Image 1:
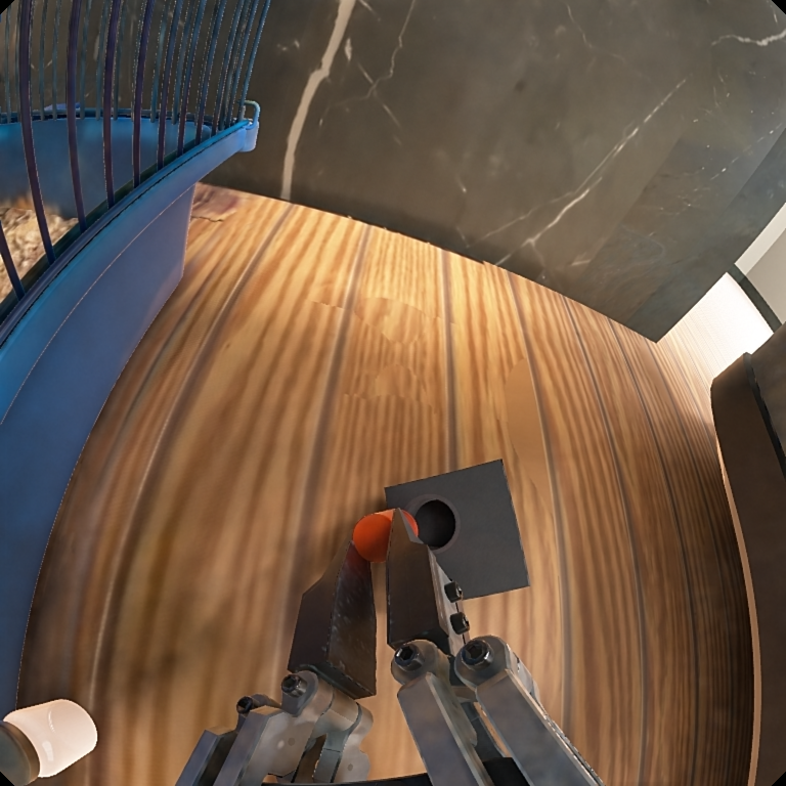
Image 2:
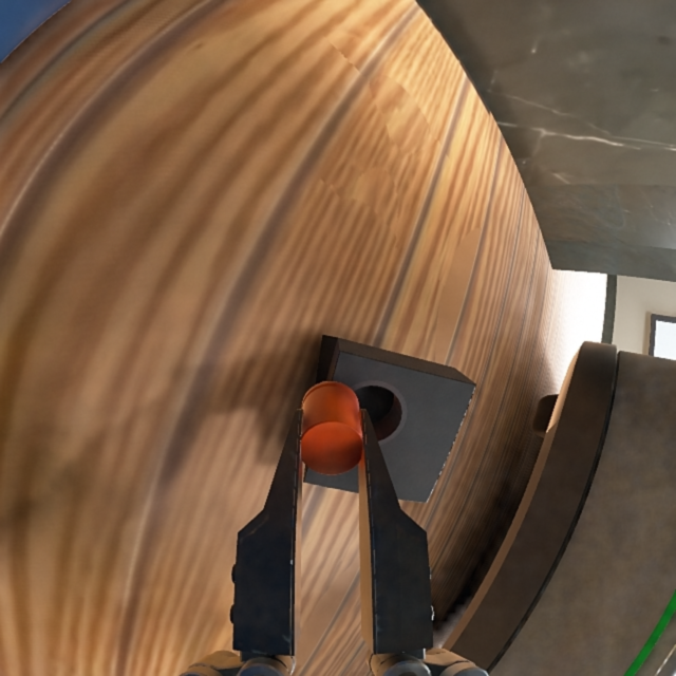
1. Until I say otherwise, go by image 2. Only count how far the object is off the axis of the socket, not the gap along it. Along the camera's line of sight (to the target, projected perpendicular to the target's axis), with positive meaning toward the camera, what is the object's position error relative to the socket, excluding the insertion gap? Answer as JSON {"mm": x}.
{"mm": 5.3}
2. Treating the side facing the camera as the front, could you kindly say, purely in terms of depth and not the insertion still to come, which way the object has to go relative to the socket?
Toward the back
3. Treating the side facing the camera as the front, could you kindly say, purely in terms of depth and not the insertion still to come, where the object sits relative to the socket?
In front of it
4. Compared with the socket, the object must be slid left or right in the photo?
Right
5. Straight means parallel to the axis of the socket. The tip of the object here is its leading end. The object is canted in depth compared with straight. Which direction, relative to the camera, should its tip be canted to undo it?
Away from the camera
